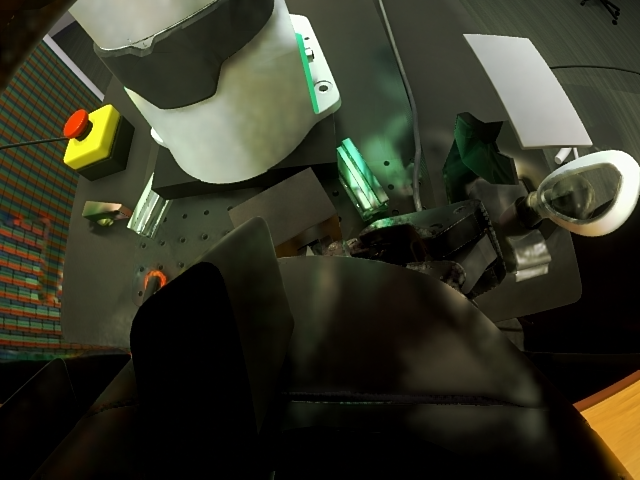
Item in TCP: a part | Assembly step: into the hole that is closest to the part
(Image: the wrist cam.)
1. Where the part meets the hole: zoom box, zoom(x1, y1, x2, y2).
zoom(260, 180, 360, 280)
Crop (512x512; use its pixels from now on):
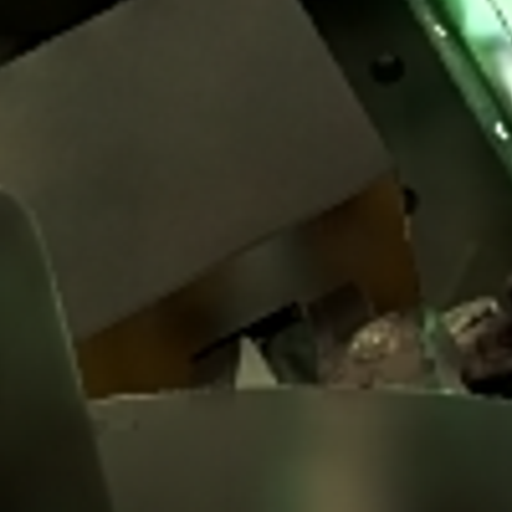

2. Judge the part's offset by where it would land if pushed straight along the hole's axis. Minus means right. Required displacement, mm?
5 mm

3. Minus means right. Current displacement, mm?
-5 mm

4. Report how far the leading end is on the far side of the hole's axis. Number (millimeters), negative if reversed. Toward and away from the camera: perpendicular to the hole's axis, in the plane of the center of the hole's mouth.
-3

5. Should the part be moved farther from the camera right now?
Yes

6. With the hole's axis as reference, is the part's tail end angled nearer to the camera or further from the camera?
further

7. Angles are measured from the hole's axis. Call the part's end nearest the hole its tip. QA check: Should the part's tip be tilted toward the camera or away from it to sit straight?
The tip should be tilted 4.8° away from the camera.

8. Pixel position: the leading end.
(289, 327)

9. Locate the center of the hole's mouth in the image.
(245, 337)

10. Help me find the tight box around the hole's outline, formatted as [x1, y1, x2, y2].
[191, 303, 298, 369]

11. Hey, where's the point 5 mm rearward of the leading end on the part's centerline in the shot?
(308, 363)

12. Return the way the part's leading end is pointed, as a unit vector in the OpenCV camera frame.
[-0.46, -0.85, 0.24]

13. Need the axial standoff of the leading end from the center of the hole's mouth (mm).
3 mm

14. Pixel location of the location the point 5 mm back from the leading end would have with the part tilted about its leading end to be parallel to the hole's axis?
(308, 362)

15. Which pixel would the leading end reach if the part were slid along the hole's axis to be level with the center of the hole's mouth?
(279, 309)
